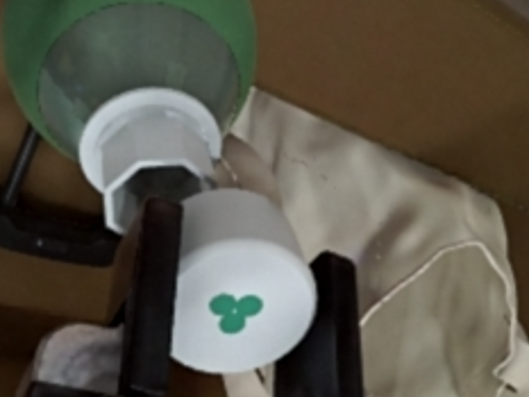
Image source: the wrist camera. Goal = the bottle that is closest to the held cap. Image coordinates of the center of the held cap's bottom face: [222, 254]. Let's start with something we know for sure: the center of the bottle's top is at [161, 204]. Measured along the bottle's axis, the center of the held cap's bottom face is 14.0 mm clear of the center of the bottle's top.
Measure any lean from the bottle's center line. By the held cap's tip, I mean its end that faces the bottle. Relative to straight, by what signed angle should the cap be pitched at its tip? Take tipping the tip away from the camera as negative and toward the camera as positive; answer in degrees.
+11°

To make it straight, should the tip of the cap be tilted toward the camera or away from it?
The tip should be tilted 11° toward the camera.

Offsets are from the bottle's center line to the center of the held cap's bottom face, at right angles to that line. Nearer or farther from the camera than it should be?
farther

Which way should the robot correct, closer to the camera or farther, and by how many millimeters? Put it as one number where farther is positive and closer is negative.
-4 mm

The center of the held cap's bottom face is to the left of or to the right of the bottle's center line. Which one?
Right

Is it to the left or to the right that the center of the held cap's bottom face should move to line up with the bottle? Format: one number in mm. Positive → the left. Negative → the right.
+10
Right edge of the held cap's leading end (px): [295, 238]
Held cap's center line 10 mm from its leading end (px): [229, 284]
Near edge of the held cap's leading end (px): [209, 190]
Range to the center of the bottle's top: 14.7 cm
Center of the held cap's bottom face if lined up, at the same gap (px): [170, 251]
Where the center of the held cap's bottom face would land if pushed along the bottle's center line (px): [209, 208]
